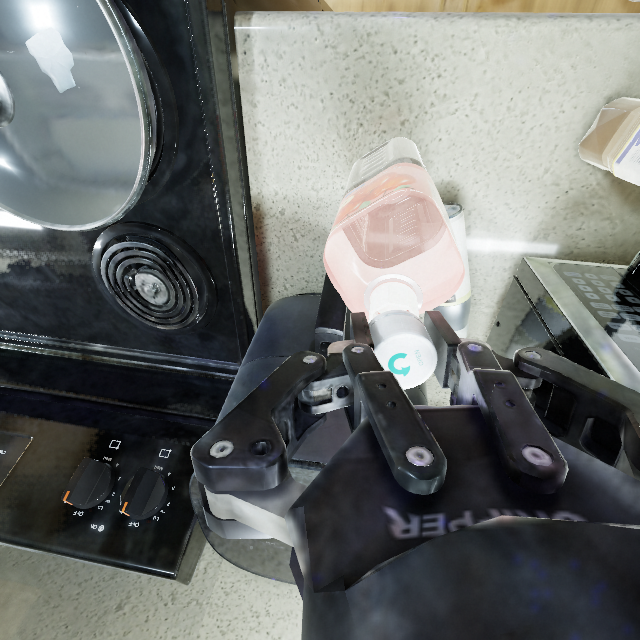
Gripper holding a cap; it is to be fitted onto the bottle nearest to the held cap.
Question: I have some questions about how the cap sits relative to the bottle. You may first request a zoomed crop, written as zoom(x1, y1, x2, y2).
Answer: zoom(350, 280, 460, 390)
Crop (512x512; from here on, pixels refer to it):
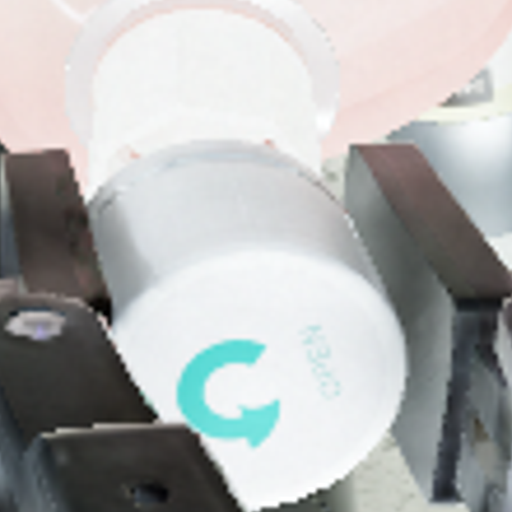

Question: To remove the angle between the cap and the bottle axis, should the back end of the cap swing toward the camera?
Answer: no

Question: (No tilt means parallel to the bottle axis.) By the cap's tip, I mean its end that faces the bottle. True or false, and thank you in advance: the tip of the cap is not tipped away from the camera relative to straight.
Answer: False

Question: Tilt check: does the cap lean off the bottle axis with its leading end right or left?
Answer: left

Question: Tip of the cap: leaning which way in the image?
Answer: Left

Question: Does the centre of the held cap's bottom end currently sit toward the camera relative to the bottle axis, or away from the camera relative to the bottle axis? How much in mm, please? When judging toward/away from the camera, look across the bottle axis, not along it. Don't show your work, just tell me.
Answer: 3.6 mm away
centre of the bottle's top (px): [199, 202]
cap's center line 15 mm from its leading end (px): [234, 340]
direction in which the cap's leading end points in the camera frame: [0.02, -0.44, 0.90]
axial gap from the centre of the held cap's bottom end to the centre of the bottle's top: 7.0 mm
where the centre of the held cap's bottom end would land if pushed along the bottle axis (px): [206, 227]
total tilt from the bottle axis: 13°
